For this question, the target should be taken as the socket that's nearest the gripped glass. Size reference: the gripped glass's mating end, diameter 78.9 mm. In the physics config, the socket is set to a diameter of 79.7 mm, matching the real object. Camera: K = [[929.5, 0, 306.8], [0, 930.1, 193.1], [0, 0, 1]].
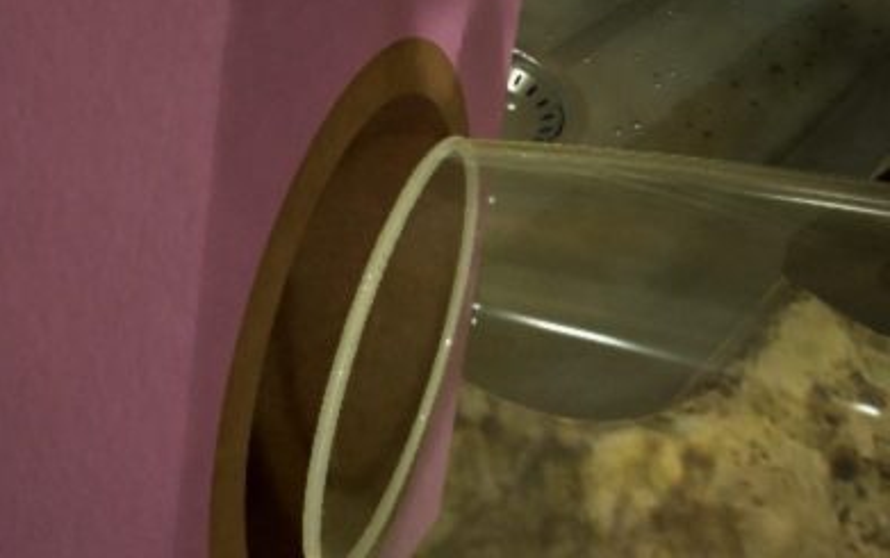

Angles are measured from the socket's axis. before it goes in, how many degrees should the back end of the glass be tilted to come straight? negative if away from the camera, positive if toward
+4°
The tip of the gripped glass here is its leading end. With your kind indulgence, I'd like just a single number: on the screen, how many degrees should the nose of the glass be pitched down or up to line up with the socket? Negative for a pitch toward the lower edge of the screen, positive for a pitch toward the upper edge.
-3°
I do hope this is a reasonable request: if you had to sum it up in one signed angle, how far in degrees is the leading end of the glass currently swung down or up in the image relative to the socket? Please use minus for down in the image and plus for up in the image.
+3°
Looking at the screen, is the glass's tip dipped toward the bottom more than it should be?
No
